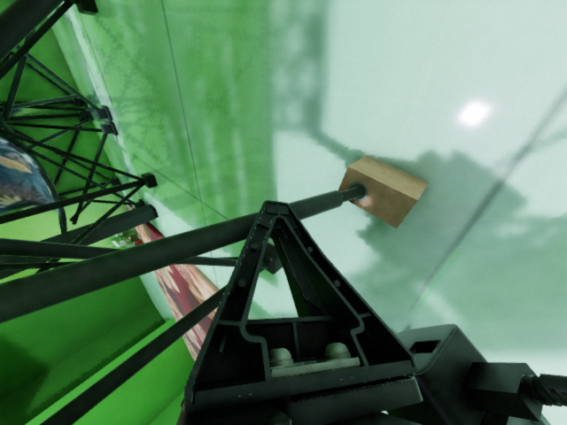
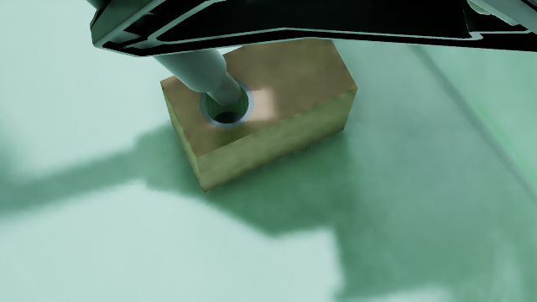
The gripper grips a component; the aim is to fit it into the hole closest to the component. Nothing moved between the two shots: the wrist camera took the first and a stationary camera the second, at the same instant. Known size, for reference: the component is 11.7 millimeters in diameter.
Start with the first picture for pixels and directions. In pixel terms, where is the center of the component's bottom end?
[357, 192]
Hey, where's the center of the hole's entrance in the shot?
[357, 191]
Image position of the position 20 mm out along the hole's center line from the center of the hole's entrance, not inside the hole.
[345, 200]
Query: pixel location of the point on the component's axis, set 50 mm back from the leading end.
[306, 208]
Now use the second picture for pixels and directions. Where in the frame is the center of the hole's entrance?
[226, 102]
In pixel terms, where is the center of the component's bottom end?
[228, 93]
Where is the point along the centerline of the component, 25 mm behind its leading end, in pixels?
[202, 68]
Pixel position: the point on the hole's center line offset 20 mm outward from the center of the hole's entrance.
[224, 74]
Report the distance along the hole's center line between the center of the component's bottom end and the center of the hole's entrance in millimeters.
3.3 mm
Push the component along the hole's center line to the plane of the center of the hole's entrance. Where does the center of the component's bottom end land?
[228, 97]
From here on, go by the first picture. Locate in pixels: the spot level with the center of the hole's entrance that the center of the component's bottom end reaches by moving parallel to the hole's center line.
[359, 190]
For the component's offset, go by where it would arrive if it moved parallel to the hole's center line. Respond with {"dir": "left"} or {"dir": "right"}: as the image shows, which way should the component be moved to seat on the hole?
{"dir": "left"}
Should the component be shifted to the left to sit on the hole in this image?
Yes
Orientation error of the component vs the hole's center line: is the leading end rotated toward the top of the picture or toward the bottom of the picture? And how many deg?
Down, 3°
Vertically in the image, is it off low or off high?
High
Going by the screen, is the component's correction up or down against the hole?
The correction is down on the screen.
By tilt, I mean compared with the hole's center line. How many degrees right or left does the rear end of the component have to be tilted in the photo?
15° right.
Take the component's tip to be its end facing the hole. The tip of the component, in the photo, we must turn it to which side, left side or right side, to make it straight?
left
